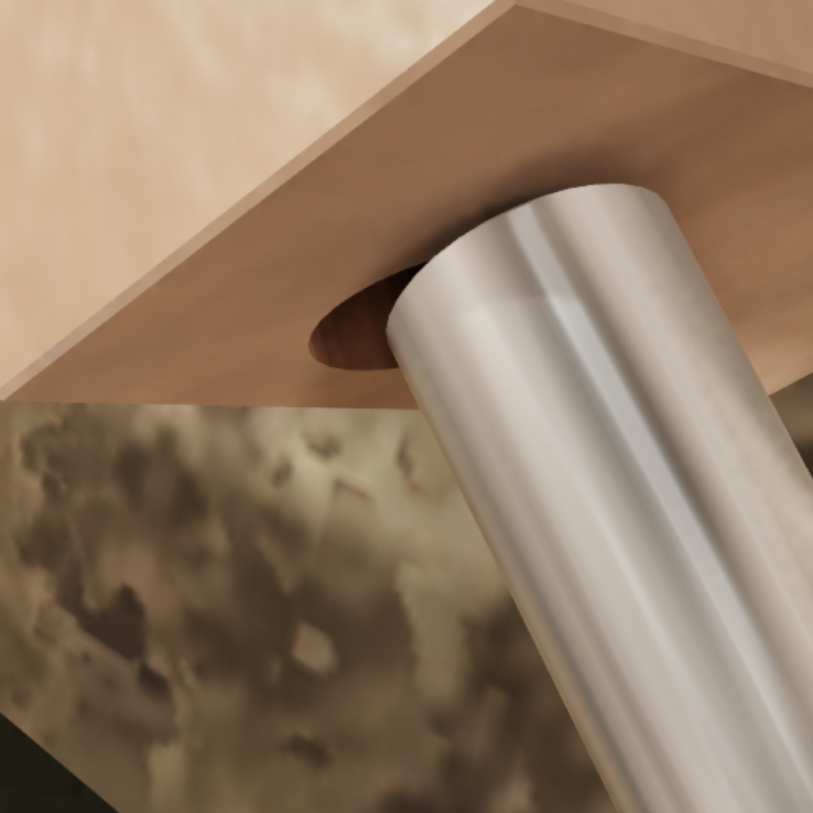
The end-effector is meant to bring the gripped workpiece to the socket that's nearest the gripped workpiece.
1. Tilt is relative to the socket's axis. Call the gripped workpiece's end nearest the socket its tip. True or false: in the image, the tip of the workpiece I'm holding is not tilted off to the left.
False

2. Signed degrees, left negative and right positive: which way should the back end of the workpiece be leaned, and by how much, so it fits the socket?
-7°

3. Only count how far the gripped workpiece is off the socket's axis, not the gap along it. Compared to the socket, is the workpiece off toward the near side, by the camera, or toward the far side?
Toward the near side, 11 mm.

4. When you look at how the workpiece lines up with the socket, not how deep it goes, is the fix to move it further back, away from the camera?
Yes

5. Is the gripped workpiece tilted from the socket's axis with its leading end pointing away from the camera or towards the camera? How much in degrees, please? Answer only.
5° away

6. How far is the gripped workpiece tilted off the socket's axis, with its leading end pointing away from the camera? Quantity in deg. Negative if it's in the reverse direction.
5

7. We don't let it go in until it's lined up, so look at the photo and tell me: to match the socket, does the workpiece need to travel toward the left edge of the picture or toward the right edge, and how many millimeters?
Toward the left edge, 6 mm

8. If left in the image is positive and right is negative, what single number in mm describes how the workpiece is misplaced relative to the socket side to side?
-6 mm

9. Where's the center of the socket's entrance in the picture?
(448, 309)

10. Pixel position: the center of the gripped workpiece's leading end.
(527, 274)

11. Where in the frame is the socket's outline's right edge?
(587, 264)

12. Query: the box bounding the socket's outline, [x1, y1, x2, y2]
[309, 241, 587, 370]

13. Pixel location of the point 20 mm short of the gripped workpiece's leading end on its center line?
(664, 542)

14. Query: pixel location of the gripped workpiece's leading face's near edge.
(506, 206)

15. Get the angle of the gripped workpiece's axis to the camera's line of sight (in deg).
65

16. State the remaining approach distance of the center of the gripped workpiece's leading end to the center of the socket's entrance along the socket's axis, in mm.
3 mm

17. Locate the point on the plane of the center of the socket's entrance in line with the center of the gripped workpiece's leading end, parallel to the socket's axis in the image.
(512, 230)

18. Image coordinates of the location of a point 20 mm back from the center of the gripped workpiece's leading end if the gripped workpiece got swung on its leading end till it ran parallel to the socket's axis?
(627, 564)

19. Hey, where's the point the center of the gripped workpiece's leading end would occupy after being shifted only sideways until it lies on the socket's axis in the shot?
(462, 351)
